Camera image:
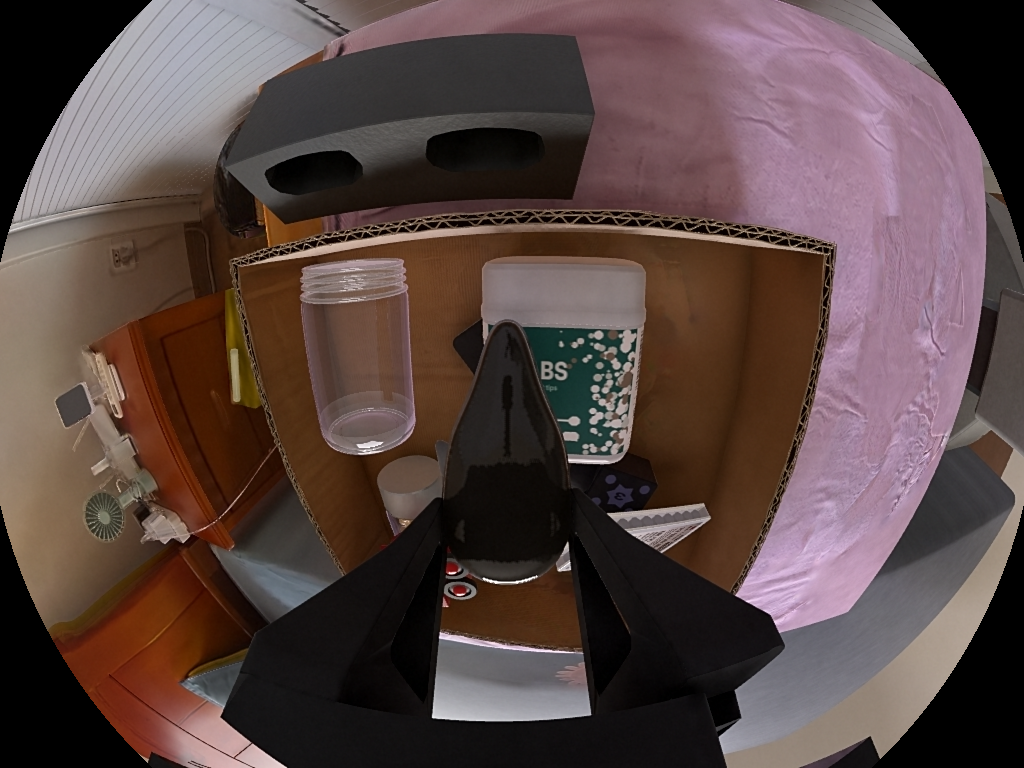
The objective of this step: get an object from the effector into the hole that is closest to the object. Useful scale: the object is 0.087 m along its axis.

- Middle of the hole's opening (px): [484, 150]
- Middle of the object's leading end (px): [507, 319]
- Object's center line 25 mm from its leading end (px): [507, 402]
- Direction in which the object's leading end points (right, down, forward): [0.01, -1.00, -0.05]
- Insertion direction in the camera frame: [-0.01, -0.99, 0.11]
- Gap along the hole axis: 60 mm
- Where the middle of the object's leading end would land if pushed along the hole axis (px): [506, 165]
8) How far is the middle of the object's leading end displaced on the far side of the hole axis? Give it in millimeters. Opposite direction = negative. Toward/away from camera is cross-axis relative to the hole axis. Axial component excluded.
+8
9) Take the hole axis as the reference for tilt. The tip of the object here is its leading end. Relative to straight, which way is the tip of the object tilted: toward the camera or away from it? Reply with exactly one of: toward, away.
toward
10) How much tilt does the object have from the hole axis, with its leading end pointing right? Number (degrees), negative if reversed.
+0.8
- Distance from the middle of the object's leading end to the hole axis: 11 mm
